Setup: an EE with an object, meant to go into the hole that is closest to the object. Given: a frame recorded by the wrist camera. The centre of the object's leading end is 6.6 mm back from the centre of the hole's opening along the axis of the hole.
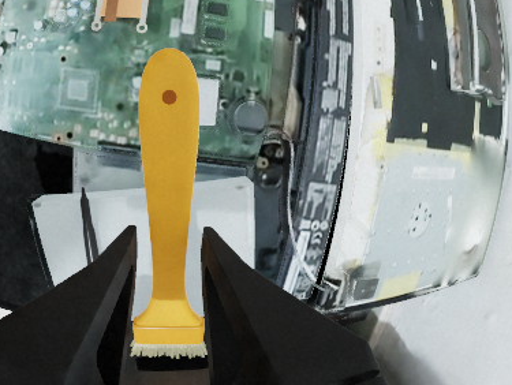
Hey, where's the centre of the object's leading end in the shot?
(168, 352)
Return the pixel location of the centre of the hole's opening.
(174, 363)
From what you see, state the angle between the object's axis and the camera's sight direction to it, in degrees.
35 degrees
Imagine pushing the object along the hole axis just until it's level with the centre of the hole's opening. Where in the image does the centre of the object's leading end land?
(170, 361)
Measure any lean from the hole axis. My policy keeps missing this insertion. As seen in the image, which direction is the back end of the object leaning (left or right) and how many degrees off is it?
Right, 5 degrees
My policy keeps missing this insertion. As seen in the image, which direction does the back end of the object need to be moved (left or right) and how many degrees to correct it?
Left, 5 degrees
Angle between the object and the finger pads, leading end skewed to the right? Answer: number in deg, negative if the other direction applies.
+1
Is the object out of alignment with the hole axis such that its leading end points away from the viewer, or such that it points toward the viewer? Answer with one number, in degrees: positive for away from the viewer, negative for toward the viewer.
+10
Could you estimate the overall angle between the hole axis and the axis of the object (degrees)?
11 degrees
